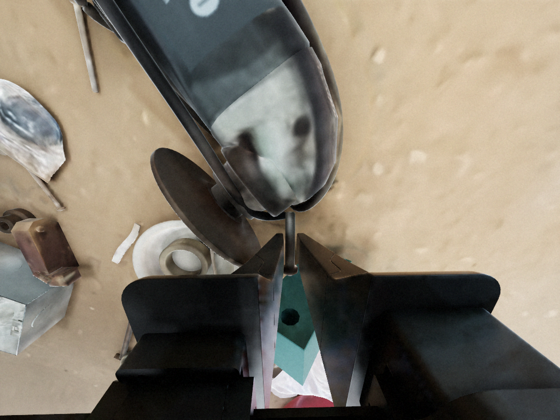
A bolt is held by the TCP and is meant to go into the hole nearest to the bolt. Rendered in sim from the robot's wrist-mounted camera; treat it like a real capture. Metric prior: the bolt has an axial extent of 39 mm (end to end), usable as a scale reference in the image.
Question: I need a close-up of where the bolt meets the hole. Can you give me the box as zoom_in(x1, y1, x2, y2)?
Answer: zoom_in(230, 210, 370, 350)
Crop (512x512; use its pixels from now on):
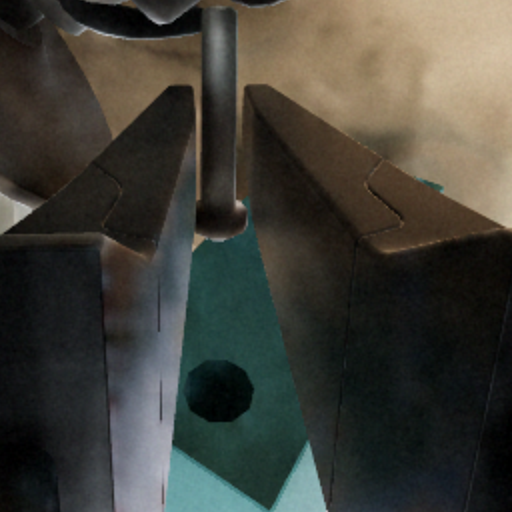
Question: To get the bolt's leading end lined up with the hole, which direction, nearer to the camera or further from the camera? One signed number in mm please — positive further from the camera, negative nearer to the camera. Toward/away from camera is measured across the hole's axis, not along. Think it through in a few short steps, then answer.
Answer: Leading end at (217, 232), hole at (218, 389)
Gap along the axis ≈ 32.1 mm
Pushed straight in, it lands at (217, 371)
Its miss has a component of 18.2 px further from the camera
Scale that way ≈ 4.77 px/mm
Offset = 18.2 / 4.77 = 3.8 mm
So: -3.8
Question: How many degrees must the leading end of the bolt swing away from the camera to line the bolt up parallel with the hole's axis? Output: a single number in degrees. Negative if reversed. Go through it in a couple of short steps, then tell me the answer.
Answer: Leading end at (217, 232)
30 mm back along its center line: (219, 61)
If it were straight, that would be at (218, 74)
The difference has a component of 17.4 px further from the camera
At about 2.73 px/mm, that's 17.4 / 2.73 = 6.4 mm
Its rear end leans asin(6.4 / 30) = 12° that way, so its leading end points nearer to the camera
So: 12
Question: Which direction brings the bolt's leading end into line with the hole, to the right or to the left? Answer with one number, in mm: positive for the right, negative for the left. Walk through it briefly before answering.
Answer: Leading end at (217, 232), hole at (218, 389)
Gap along the axis ≈ 32.1 mm
Pushed straight in, it lands at (217, 371)
Its miss has a component of 1.4 px to the left
Scale that way ≈ 5.39 px/mm
Offset = 1.4 / 5.39 = 0.3 mm
So: 0.3
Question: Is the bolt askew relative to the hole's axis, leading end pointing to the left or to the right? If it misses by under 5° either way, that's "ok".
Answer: ok
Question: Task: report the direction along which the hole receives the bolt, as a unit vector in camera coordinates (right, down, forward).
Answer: [0.01, 0.94, 0.34]
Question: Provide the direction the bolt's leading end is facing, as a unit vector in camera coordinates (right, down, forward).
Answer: [0.00, 0.99, 0.14]
